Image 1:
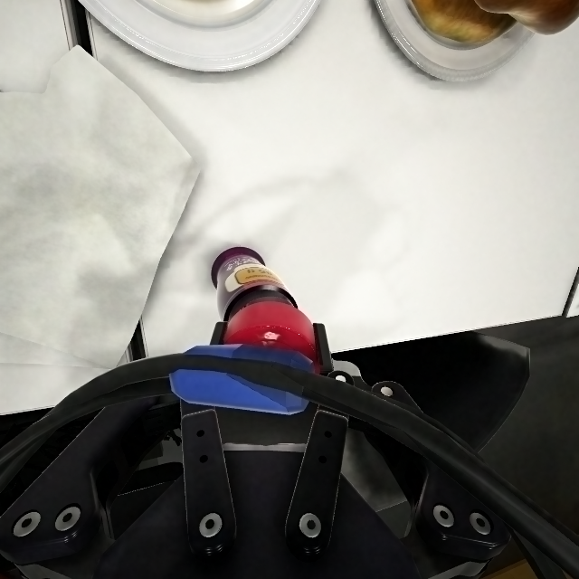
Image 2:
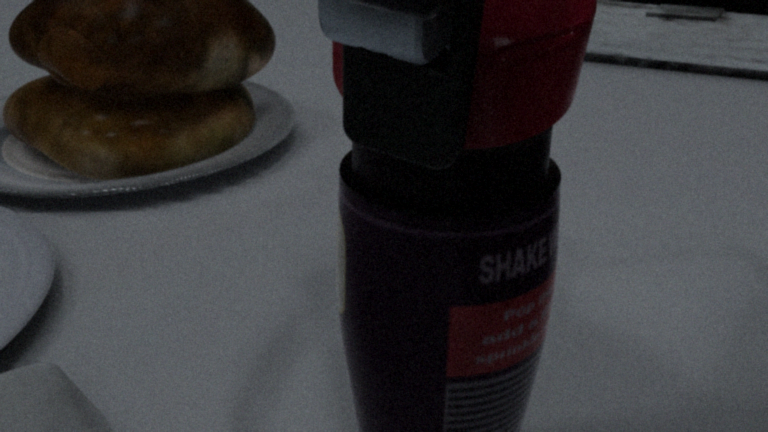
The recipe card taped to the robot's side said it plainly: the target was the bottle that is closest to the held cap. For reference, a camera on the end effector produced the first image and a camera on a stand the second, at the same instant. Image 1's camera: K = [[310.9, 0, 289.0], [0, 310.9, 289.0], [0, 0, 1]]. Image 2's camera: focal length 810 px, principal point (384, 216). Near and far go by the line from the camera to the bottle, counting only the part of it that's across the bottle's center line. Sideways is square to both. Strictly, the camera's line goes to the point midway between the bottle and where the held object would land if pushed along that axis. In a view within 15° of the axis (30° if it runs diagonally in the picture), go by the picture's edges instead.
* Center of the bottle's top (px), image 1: (266, 329)
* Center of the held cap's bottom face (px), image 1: (270, 338)
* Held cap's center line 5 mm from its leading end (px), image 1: (270, 344)
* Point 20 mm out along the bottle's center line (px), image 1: (275, 347)
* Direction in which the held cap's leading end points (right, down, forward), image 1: [-0.01, -0.51, 0.86]
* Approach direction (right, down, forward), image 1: [-0.30, -0.36, 0.89]
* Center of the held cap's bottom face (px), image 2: (453, 71)
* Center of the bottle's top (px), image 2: (451, 117)
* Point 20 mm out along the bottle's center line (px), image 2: (455, 22)
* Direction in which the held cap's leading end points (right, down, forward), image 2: [-0.03, 0.70, 0.71]
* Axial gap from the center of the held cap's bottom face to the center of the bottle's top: 10 mm
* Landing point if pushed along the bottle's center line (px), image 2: (451, 117)
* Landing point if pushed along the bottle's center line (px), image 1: (266, 329)

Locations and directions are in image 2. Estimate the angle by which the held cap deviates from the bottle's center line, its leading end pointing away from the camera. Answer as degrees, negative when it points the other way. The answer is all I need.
18

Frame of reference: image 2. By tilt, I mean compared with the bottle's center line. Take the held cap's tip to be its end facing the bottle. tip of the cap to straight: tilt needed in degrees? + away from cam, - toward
-18°

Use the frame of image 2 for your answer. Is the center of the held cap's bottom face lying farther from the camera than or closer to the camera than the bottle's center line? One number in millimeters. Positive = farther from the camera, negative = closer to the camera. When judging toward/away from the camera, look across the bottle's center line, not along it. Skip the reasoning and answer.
0
